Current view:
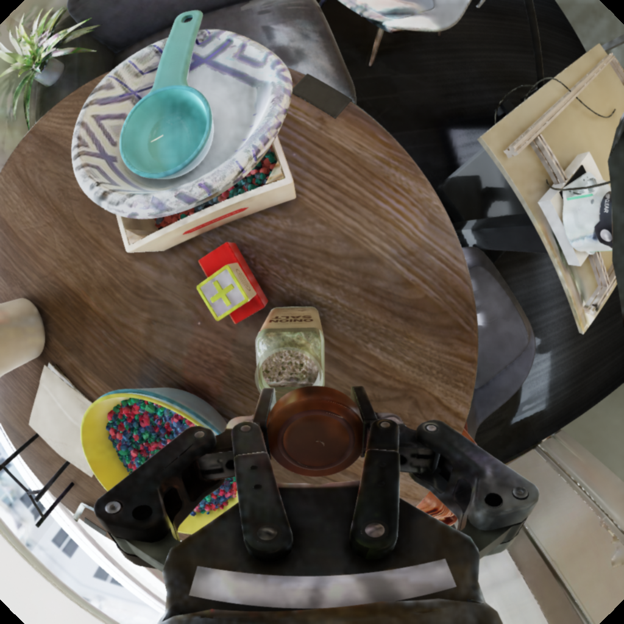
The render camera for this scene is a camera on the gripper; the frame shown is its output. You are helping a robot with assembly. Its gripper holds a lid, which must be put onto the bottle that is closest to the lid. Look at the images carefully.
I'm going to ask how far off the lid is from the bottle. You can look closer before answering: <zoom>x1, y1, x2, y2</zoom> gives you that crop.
<zoom>190, 300, 370, 480</zoom>
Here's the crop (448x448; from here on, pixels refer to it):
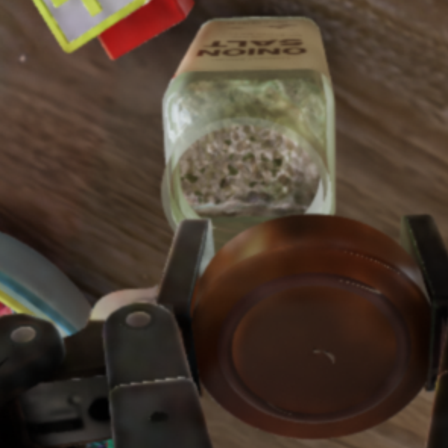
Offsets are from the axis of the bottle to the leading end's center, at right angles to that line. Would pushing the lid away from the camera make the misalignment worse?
Yes
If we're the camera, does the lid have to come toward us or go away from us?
toward us
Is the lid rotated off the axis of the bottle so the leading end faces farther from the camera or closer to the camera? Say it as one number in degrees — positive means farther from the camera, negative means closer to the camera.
1
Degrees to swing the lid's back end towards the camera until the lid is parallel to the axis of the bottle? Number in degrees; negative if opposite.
-1
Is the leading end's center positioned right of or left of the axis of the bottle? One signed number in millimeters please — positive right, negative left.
14
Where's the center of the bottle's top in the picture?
(246, 197)
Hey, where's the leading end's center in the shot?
(312, 316)
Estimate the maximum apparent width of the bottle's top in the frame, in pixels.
171 px
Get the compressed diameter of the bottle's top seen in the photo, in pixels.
152 px
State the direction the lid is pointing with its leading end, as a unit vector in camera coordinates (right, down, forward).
[-0.02, -0.20, 0.98]
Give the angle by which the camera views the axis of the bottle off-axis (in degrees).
25°
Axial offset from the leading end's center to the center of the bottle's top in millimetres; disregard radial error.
32 mm
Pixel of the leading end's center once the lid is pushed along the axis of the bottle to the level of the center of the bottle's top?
(307, 239)
